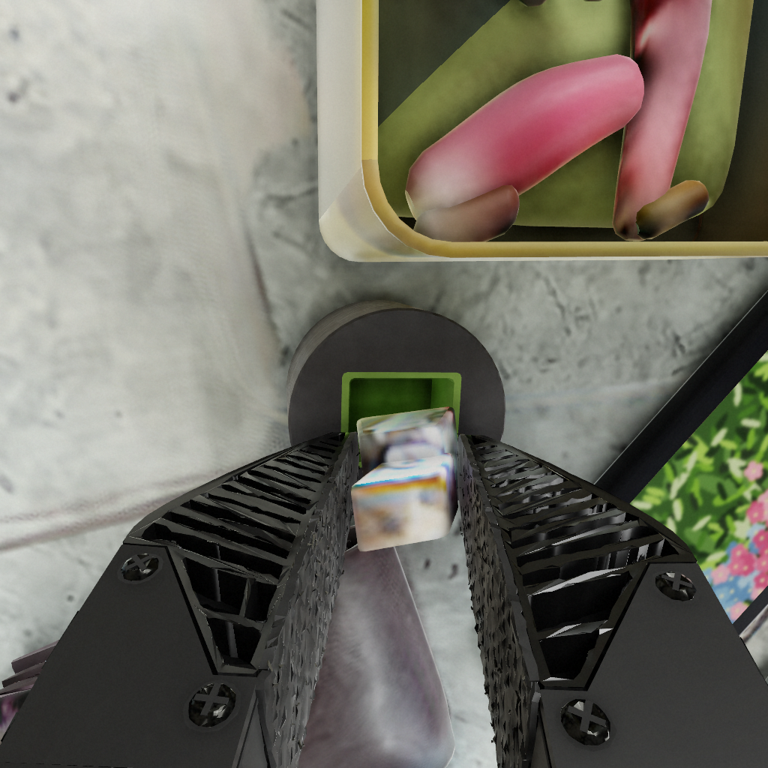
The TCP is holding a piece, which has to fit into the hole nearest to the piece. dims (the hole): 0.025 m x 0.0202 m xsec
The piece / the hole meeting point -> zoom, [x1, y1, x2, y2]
[310, 320, 560, 570]
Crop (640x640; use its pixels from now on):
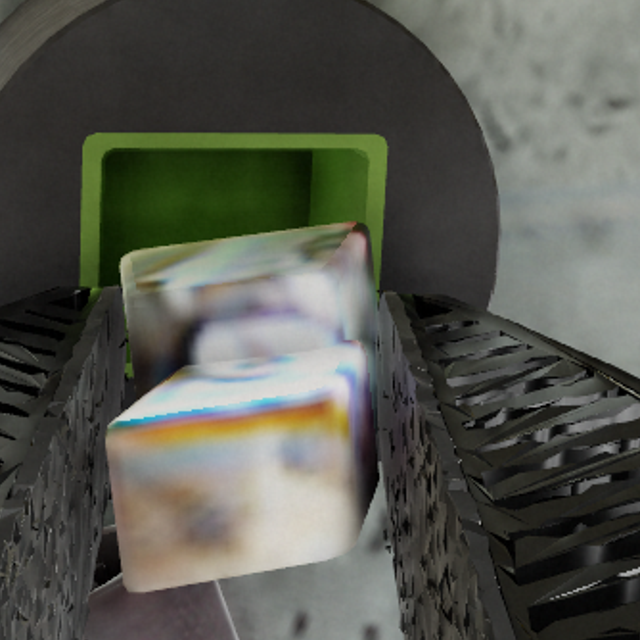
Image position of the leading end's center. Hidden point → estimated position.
(253, 331)
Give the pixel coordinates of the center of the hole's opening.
(233, 256)
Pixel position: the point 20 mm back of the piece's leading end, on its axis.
(288, 390)
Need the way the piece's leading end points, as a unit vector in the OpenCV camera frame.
[-0.09, -0.11, 0.99]
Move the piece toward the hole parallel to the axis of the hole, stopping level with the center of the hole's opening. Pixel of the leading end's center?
(242, 315)
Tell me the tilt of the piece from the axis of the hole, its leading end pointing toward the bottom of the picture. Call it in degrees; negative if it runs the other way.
5
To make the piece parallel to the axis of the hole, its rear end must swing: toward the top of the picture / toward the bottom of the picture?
down
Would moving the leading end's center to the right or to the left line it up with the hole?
left
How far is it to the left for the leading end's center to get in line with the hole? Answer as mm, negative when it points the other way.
0.9
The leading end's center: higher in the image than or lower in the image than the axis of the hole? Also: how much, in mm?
5.8 mm lower
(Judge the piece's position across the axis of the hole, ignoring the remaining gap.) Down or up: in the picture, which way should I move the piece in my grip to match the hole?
up
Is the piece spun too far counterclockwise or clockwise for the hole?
Counterclockwise
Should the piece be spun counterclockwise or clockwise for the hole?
Clockwise
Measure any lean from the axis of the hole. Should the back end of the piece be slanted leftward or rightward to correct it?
It should be slanted rightward.
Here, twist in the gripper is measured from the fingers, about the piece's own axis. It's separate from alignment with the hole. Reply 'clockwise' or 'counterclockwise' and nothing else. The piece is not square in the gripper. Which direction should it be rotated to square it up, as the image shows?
clockwise
